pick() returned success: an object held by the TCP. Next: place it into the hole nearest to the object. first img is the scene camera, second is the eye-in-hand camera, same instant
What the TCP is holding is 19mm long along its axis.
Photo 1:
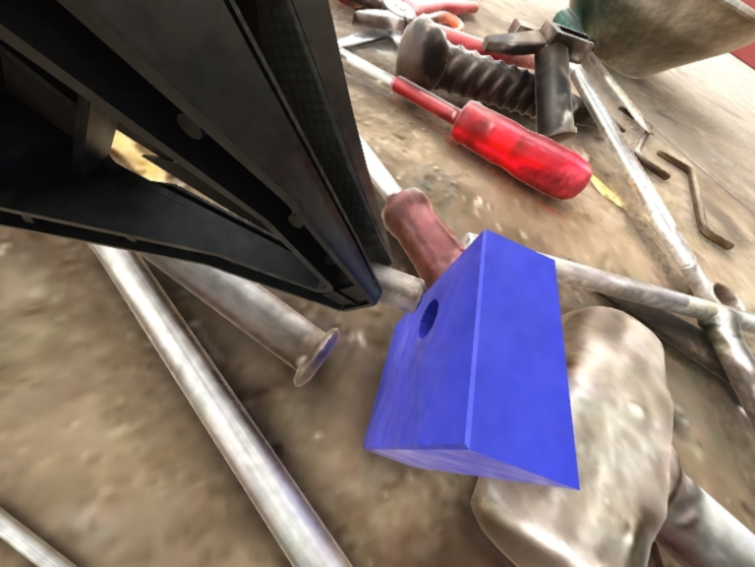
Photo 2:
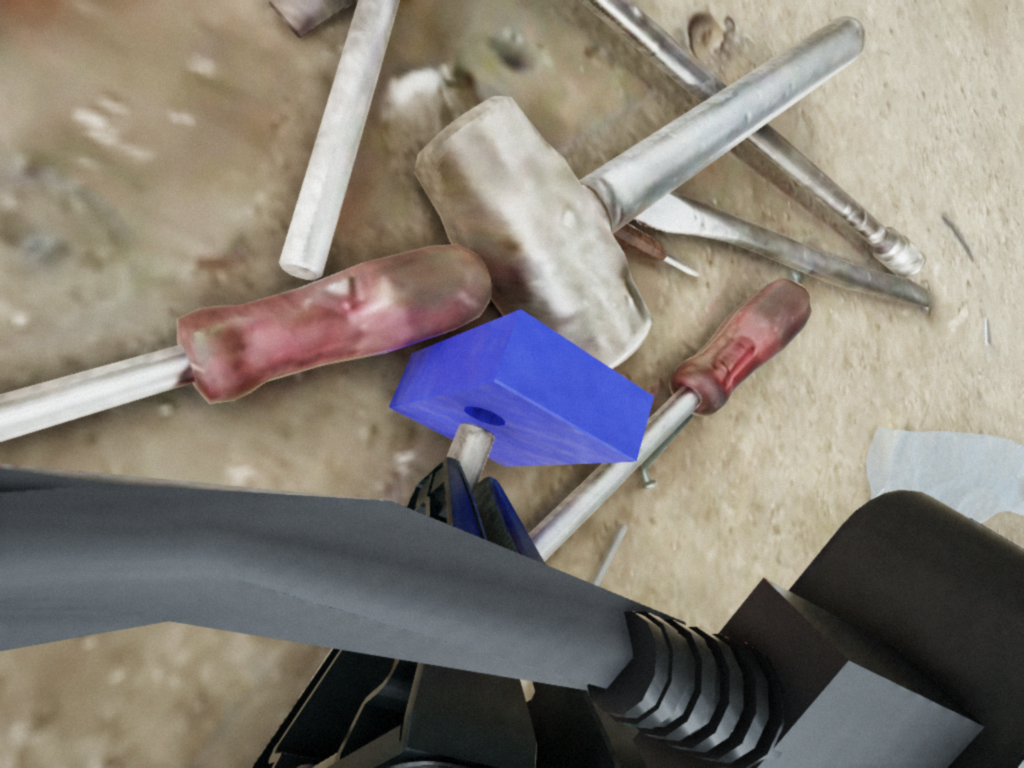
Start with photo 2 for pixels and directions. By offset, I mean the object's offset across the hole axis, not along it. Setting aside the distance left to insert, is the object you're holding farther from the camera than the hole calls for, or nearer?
Nearer
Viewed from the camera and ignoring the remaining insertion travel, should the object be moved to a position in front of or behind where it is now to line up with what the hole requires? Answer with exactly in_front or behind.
behind
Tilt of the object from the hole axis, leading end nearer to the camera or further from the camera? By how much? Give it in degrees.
Nearer, 3 degrees
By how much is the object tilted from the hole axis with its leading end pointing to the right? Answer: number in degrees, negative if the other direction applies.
+1
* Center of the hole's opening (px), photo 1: (428, 318)
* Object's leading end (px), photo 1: (418, 297)
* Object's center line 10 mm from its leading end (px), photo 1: (384, 284)
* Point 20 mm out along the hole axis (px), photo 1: (362, 291)
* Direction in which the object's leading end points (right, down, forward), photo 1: [0.94, 0.34, 0.05]
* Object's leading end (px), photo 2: (478, 429)
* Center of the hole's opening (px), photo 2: (484, 416)
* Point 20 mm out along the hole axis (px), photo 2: (458, 486)
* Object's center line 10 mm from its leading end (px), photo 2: (464, 465)
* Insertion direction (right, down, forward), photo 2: [0.32, -0.88, 0.35]
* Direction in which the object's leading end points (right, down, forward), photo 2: [0.34, -0.89, 0.29]
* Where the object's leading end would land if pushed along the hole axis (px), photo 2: (485, 410)
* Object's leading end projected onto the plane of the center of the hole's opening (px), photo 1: (436, 304)
